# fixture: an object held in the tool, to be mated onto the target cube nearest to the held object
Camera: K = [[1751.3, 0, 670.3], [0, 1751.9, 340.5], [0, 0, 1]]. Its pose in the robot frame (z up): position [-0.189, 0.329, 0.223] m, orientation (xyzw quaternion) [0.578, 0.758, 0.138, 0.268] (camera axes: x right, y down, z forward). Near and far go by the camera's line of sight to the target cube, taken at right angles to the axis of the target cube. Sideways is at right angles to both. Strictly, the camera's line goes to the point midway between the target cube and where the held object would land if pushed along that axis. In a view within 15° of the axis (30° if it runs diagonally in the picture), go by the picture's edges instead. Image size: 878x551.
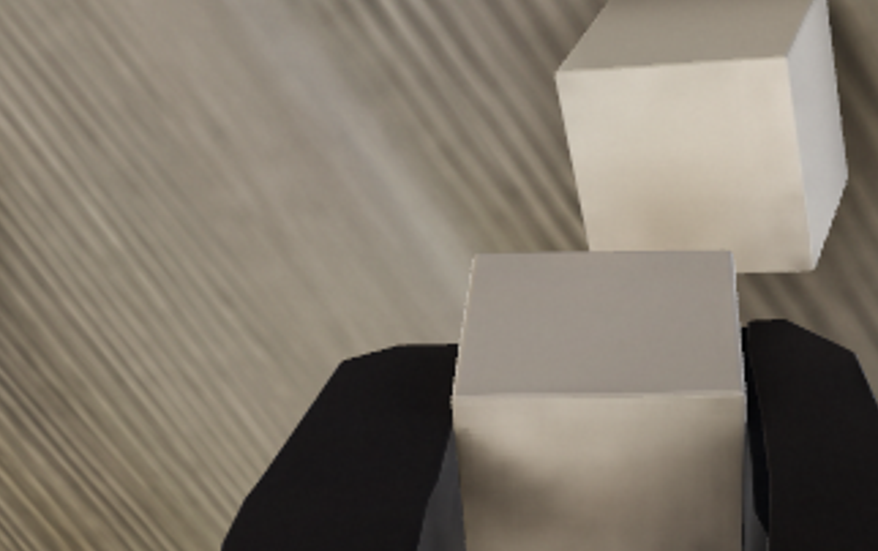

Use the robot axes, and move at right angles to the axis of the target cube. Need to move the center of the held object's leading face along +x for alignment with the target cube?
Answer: No
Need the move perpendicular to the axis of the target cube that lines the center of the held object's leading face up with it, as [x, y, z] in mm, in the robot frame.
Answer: [-9.2, -0.1, 0.0]
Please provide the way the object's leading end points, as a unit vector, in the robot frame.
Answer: [0.02, -0.27, -0.96]
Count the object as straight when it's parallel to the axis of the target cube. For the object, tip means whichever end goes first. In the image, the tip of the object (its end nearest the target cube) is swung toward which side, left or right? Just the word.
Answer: left
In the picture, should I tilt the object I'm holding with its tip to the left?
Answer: No
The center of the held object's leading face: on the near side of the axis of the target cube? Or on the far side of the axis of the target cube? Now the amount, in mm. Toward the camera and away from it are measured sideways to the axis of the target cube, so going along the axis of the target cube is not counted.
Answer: Far side, 9 mm
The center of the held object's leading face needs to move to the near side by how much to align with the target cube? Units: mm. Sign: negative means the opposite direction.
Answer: 9
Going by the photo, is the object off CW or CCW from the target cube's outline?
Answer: It's off 9° CW.
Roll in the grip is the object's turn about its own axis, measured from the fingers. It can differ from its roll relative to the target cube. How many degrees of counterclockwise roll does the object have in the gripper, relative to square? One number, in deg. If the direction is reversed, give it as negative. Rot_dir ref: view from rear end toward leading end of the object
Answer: 0
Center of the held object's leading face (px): (606, 359)
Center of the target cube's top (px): (685, 174)
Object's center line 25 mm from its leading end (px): (604, 495)
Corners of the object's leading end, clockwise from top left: (472, 250), (733, 246), (730, 459), (489, 463)
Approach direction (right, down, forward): [0.25, -0.52, 0.82]
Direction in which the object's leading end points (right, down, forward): [-0.02, -0.56, 0.83]
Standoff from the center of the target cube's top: 31 mm
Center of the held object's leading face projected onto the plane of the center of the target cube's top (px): (672, 235)
